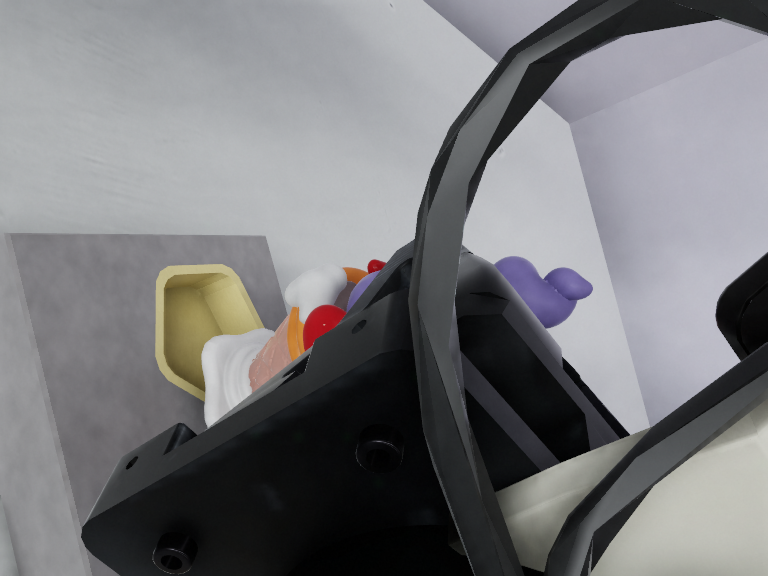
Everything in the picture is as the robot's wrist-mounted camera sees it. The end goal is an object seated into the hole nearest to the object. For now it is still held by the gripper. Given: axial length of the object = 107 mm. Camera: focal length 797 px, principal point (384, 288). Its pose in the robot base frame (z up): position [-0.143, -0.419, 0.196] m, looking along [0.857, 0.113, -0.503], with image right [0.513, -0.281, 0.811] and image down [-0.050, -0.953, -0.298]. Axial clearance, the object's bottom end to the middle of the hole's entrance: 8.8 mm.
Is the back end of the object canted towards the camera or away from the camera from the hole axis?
Towards

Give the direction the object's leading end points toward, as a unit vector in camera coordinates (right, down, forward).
[-0.74, 0.38, 0.56]

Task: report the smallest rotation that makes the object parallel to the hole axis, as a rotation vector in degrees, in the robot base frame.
[5, 5, 0]

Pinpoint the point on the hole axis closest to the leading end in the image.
(234, 326)

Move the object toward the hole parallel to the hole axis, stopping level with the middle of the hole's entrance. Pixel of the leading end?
(232, 401)

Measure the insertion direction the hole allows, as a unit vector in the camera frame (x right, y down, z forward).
[-0.81, 0.30, 0.50]

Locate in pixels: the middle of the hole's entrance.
(214, 333)

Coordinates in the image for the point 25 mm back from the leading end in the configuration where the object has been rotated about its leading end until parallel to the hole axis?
(318, 374)

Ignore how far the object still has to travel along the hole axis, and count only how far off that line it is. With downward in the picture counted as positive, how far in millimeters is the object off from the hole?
+21 mm

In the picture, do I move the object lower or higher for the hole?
Move it higher in the picture.

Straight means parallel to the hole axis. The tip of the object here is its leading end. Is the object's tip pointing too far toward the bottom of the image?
Yes

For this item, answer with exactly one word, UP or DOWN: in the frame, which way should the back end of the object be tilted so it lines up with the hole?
DOWN

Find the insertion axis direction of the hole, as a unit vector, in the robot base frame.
[0.00, 0.00, -1.00]

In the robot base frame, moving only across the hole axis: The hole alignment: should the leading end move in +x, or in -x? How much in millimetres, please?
0 mm

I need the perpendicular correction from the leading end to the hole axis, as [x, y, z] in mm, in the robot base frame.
[-0.3, 21.5, 0.0]
